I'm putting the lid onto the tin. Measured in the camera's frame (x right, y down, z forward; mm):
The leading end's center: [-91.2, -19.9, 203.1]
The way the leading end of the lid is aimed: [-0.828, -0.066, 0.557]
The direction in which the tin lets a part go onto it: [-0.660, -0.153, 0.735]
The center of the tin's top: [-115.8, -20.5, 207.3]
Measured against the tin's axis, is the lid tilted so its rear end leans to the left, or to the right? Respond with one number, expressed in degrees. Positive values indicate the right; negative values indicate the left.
14.6

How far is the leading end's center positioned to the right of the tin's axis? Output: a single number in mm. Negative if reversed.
15.7

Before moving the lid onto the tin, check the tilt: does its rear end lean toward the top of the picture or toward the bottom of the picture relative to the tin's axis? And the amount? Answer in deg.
2.8° up

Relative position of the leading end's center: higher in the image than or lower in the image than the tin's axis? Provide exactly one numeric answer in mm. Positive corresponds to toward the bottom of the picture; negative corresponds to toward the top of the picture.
-0.2
